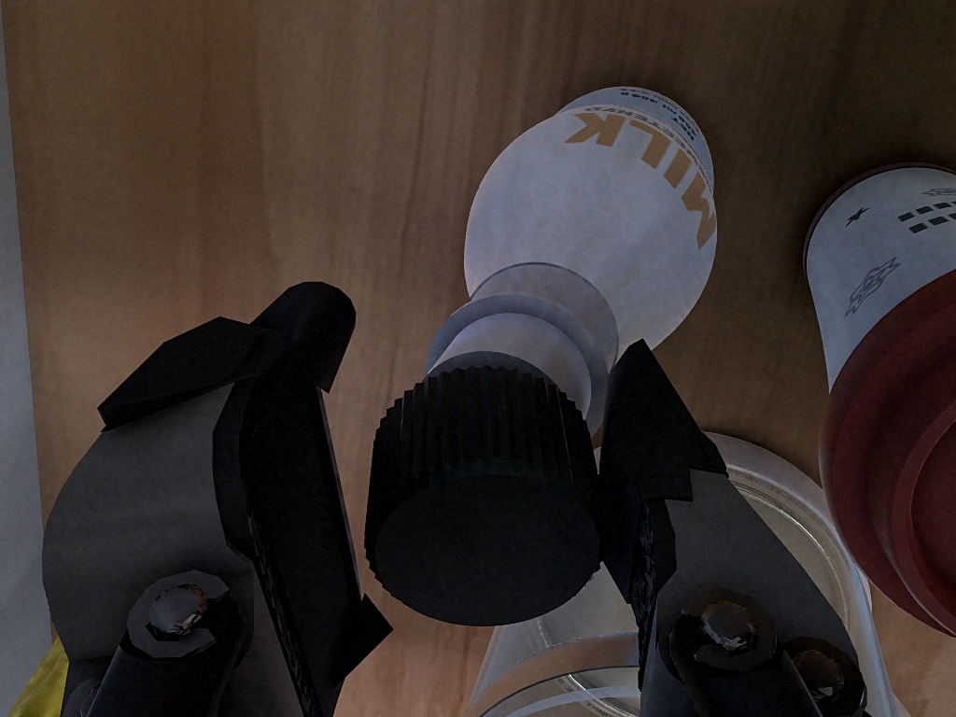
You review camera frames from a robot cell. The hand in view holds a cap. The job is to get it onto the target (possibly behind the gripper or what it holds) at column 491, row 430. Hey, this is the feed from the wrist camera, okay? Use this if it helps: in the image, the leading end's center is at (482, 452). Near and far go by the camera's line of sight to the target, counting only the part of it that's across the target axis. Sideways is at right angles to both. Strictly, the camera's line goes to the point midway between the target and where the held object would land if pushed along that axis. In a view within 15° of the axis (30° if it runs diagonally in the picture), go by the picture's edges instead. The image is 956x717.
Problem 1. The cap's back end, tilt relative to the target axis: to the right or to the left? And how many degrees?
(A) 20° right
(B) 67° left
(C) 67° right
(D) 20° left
A

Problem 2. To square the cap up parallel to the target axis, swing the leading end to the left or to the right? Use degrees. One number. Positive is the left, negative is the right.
-20

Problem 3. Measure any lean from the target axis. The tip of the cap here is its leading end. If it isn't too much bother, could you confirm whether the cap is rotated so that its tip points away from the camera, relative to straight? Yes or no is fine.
No

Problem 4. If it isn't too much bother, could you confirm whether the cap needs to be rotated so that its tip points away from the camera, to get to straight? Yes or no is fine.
Yes

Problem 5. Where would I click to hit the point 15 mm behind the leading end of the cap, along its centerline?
(486, 529)

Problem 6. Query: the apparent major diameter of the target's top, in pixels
170 px

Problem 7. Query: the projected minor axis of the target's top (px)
147 px

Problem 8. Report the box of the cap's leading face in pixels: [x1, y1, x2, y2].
[373, 365, 590, 526]

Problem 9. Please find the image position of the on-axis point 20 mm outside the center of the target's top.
(457, 498)

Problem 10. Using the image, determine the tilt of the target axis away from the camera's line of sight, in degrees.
30°

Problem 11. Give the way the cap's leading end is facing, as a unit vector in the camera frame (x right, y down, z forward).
[-0.03, -0.59, 0.81]

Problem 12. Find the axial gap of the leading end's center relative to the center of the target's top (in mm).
7.0 mm

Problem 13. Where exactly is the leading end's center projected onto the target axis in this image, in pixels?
(480, 452)

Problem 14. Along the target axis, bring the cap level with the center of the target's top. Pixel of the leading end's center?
(493, 430)
